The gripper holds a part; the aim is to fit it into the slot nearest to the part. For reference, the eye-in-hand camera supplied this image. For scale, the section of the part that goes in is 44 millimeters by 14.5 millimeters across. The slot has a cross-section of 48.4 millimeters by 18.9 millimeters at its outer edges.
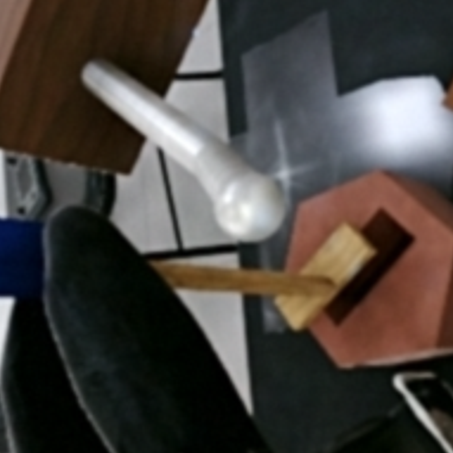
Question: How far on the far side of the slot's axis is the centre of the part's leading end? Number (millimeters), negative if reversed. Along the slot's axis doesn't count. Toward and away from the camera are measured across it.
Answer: 1.5
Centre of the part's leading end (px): (326, 277)
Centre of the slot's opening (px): (358, 267)
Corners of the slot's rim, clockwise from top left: (381, 206), (415, 238), (337, 327), (308, 293)
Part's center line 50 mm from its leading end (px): (238, 270)
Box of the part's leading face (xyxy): [281, 223, 377, 330]
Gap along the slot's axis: 19.1 mm
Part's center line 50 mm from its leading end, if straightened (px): (238, 268)
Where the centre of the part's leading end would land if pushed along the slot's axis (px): (354, 280)
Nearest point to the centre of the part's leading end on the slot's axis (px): (331, 264)
